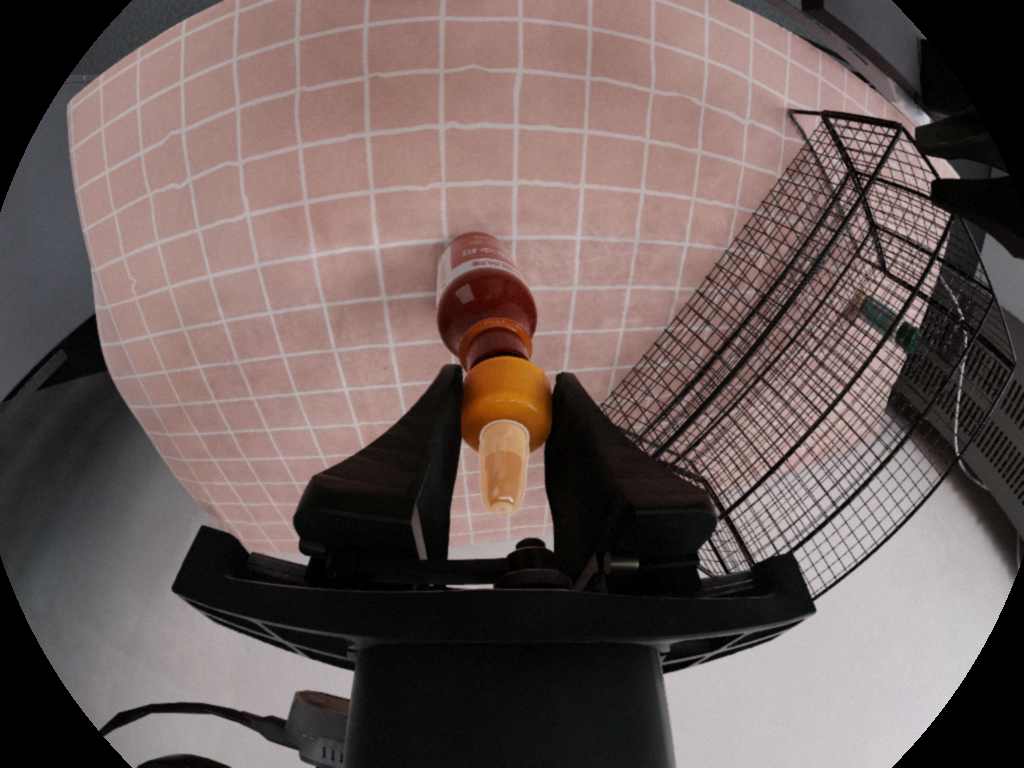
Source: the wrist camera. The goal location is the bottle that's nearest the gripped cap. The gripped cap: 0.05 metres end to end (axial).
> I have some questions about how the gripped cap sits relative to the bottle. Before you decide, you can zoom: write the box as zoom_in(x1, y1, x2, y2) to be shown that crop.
zoom_in(380, 290, 630, 540)
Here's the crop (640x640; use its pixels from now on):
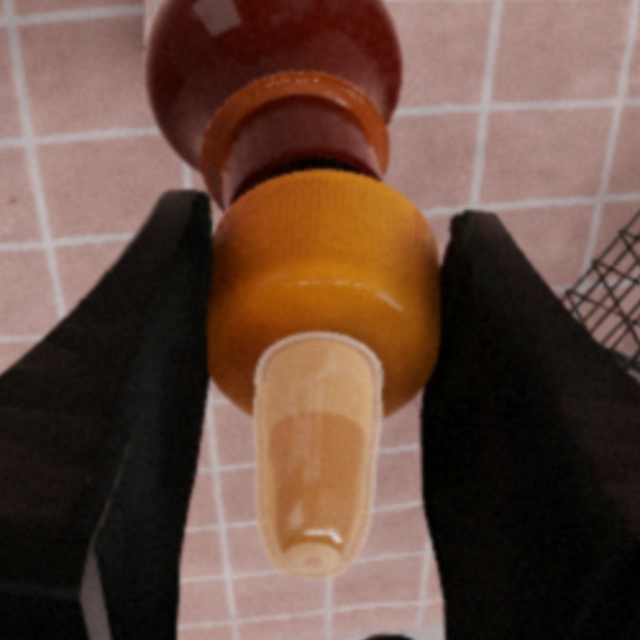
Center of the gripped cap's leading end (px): (323, 262)
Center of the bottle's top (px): (309, 219)
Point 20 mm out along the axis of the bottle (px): (330, 303)
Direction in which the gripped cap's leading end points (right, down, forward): [-0.01, -0.62, 0.78]
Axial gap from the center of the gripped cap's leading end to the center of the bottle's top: 11.2 mm
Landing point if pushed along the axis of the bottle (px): (312, 217)
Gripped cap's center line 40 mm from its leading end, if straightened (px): (378, 482)
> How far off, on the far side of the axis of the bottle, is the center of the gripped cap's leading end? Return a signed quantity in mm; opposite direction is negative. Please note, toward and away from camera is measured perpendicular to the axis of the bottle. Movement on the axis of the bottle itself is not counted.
-0.2
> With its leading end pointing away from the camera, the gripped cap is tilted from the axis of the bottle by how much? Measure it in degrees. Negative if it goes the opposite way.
-1
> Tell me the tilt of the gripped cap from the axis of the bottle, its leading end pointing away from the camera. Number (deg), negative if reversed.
-1
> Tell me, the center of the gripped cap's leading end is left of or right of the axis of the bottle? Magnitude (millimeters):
Right, 0.5 mm
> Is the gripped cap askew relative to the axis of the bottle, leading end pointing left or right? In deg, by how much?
Right, 9°
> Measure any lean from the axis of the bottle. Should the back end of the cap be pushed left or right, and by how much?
Right, 9°
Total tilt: 9°
